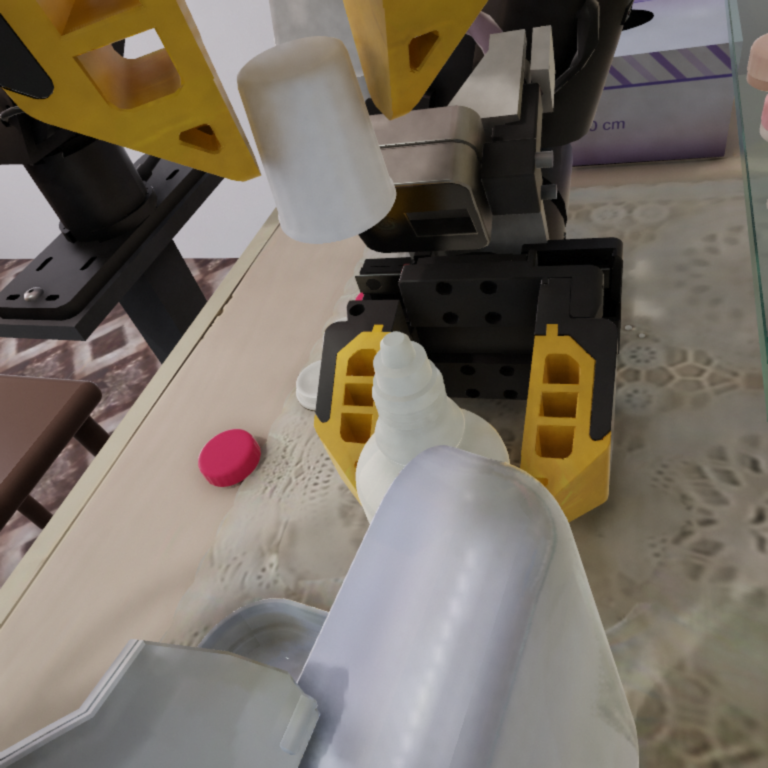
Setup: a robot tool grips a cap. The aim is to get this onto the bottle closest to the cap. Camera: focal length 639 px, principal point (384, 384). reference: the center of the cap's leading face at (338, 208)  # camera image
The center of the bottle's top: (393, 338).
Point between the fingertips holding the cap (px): (316, 136)
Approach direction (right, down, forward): [0.24, 0.68, 0.69]
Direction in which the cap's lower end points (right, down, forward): [0.23, 0.67, 0.70]
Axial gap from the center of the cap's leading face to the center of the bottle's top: 31 mm
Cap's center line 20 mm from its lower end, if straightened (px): (307, 114)
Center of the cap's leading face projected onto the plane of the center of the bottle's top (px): (374, 320)
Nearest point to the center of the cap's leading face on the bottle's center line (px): (358, 224)
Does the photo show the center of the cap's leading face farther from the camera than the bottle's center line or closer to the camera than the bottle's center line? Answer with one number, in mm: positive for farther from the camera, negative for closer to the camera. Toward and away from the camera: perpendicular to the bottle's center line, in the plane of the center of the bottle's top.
9
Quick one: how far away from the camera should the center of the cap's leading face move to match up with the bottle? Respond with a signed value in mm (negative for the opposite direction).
-9
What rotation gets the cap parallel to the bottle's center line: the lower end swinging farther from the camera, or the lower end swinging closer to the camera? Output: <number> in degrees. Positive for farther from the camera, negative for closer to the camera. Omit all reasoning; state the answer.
-1
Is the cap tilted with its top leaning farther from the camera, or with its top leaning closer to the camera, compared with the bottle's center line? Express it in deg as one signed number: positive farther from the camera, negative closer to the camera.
-1
